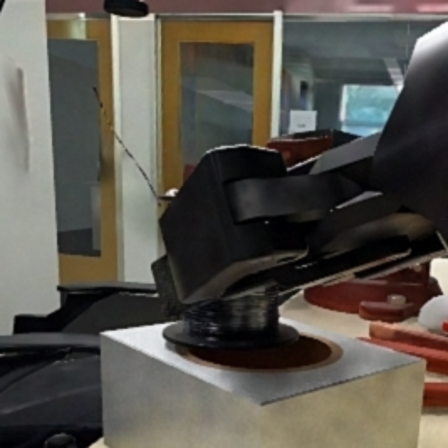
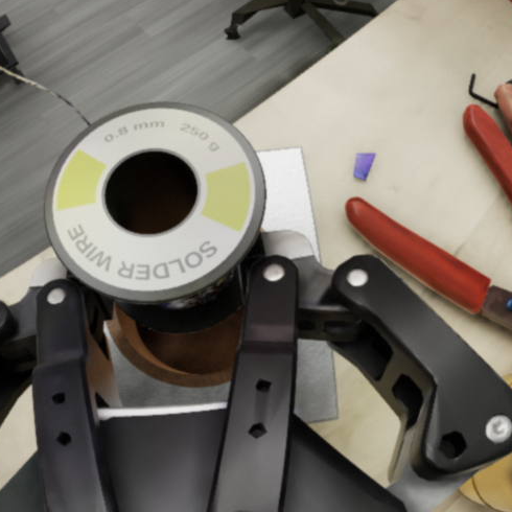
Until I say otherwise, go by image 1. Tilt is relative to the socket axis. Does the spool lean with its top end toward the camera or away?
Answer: away
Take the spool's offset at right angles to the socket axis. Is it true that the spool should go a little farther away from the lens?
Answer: No
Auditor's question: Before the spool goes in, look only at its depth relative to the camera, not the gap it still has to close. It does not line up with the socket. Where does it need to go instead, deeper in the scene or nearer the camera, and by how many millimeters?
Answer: Nearer the camera, 6.8 mm
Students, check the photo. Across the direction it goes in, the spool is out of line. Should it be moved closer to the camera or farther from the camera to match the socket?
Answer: Closer
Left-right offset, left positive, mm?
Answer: 11.8 mm
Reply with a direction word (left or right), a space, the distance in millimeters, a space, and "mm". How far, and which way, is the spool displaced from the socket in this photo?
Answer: left 11.8 mm
